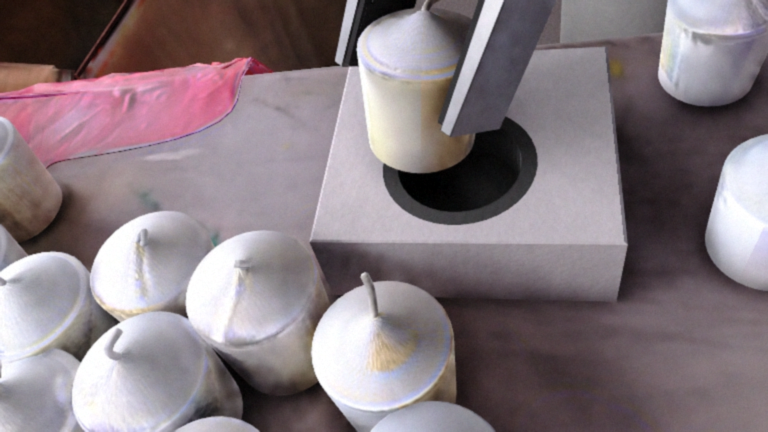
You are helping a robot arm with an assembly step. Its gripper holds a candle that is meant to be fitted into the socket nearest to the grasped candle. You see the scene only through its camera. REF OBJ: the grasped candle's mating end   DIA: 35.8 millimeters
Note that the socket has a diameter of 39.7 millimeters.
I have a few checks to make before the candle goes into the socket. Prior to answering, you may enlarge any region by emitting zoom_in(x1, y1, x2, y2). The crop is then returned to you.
zoom_in(280, 0, 630, 350)
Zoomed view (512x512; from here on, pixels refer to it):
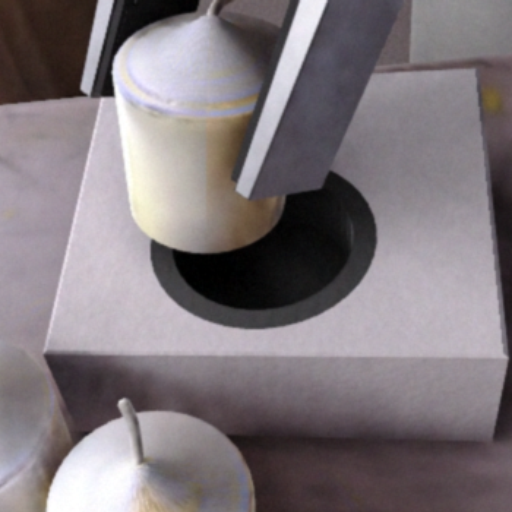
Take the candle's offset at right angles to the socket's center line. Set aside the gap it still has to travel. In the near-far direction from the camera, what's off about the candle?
It's too far from the camera.
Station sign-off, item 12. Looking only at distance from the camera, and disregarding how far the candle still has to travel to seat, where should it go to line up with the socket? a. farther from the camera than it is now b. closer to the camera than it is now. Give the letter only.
b
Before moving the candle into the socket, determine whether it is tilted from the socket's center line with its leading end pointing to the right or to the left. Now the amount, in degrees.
7° left
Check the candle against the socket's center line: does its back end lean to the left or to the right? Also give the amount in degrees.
7° right
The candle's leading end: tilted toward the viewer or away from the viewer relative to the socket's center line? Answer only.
Toward
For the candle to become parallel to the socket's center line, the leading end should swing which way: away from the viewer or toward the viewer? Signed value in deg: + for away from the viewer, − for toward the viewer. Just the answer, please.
+5
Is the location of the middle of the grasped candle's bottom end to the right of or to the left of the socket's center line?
Left
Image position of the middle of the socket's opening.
(261, 237)
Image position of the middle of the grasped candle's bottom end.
(207, 206)
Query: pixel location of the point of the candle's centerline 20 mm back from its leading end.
(206, 134)
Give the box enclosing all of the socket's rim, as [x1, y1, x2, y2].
[172, 172, 353, 309]
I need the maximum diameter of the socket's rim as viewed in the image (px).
181
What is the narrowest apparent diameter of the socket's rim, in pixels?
135
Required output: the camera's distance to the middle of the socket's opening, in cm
22.2 cm
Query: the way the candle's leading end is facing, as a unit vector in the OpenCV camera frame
[0.05, 0.68, 0.73]
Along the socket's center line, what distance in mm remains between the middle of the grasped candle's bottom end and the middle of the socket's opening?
4 mm
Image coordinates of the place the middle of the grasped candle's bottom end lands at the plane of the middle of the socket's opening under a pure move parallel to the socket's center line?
(209, 217)
